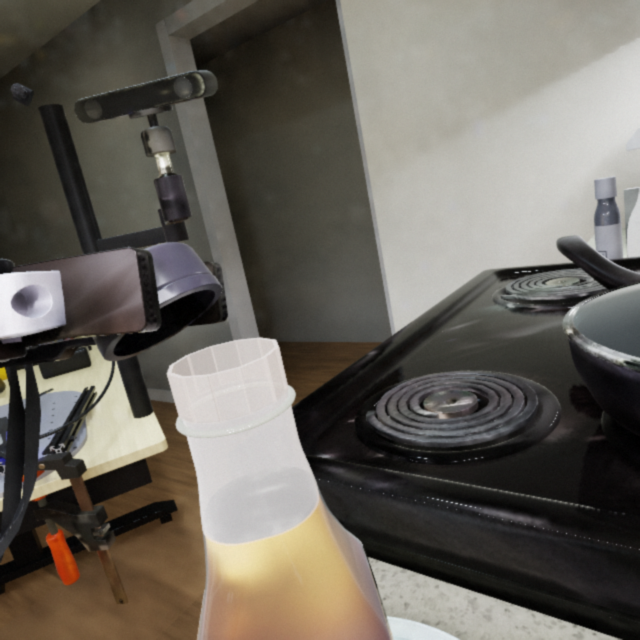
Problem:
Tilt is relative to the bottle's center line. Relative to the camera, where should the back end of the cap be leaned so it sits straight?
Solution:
Toward the camera
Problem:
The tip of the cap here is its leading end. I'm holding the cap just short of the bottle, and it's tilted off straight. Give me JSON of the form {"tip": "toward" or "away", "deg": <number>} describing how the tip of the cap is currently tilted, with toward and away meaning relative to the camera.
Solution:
{"tip": "toward", "deg": 24}
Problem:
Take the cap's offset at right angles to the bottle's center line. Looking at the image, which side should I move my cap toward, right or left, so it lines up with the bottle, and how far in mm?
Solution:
Right, 14.1 mm
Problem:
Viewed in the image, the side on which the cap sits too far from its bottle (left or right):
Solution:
Left
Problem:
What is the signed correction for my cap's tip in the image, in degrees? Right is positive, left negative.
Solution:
-18°
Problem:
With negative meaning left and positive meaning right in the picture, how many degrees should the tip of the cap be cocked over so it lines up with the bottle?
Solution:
-18°
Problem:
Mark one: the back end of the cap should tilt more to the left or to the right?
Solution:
right
